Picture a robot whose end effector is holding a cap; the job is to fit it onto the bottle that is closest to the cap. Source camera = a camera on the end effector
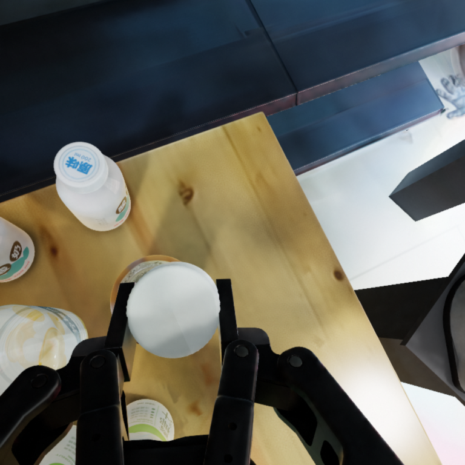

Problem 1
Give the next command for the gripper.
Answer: Swing the cap's tail end 6° right and 12° toward the top of the picture, pivoting on its leading end. Move the cap 11.5 mm left and 6.4 mm toward the top of the picture. Then slide it straight on.
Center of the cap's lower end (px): (176, 305)
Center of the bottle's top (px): (154, 295)
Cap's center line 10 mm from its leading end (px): (174, 309)
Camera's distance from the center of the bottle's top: 21.4 cm
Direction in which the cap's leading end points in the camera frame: [-0.05, 0.01, 1.00]

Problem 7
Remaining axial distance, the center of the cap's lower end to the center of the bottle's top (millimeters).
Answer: Can't tell exactly from nearly end-on: roughly 33 to 56 mm. A look from the side would settle it.
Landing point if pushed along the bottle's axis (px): (175, 307)
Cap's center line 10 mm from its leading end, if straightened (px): (177, 304)
